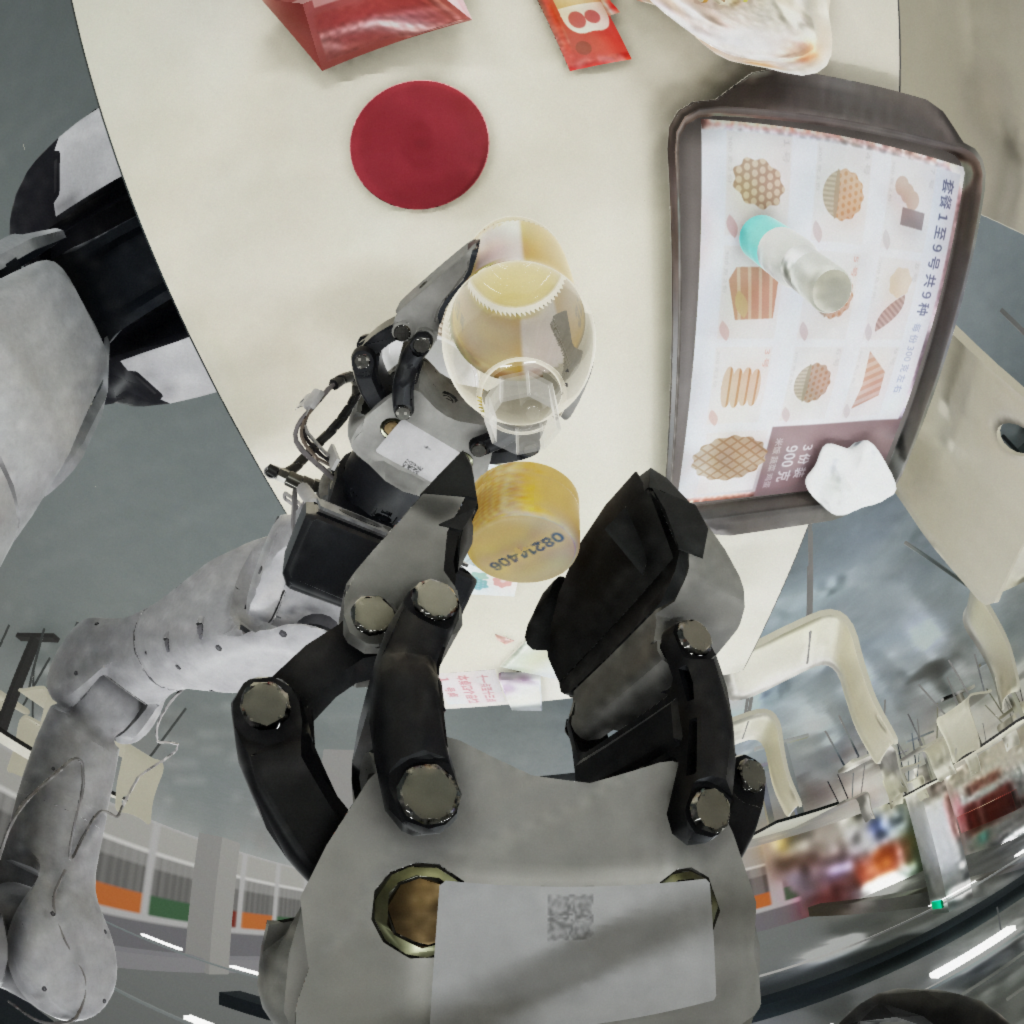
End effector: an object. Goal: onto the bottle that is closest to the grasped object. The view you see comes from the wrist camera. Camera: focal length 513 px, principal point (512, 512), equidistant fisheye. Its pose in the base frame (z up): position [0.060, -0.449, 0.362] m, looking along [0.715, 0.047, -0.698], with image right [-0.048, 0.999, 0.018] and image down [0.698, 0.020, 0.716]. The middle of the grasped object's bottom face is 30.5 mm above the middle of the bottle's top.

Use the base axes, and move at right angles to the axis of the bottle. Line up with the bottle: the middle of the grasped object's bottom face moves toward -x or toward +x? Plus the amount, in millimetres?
3 mm -x
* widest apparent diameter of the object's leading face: 109 px
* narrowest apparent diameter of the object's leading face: 77 px
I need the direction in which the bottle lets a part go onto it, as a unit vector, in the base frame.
[0.00, 0.00, -1.00]
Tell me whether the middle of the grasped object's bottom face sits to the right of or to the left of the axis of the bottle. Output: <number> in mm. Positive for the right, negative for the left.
-1
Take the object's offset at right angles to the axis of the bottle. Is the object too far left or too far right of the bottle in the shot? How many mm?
Left, 1 mm
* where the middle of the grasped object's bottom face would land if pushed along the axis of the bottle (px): (520, 432)
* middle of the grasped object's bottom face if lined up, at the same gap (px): (526, 494)
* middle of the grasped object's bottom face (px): (524, 501)
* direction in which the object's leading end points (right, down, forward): [0.05, -0.72, 0.69]
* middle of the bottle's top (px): (522, 425)
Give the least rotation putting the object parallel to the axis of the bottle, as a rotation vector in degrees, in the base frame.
[-4, -1, 0]
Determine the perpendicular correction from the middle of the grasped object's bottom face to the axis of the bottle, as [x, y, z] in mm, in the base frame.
[-2.8, 0.5, 0.0]
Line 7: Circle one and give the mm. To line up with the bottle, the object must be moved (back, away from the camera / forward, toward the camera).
Forward, toward the camera, 3 mm
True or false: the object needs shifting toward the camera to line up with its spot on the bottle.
True
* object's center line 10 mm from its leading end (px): (522, 529)
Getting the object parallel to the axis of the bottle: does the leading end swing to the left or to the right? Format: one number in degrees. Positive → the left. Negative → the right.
+4
